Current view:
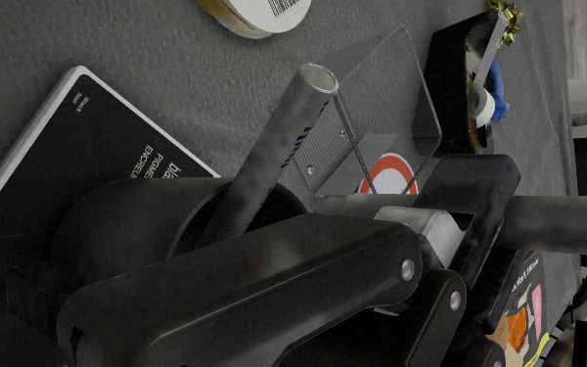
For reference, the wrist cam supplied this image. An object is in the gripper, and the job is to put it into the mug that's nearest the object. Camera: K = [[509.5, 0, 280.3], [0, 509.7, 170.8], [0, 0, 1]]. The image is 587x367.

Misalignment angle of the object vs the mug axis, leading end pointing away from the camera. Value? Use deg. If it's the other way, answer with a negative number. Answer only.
4
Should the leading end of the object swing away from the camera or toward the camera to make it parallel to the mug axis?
Toward
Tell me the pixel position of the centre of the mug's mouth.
[253, 285]
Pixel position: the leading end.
[314, 213]
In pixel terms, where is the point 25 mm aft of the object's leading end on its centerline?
[370, 215]
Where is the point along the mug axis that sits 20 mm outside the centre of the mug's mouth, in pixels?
[291, 294]
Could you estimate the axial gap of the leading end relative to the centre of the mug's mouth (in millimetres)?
27
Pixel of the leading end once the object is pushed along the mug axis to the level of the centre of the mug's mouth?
[261, 208]
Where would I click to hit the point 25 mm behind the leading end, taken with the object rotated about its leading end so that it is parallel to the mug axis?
[374, 217]
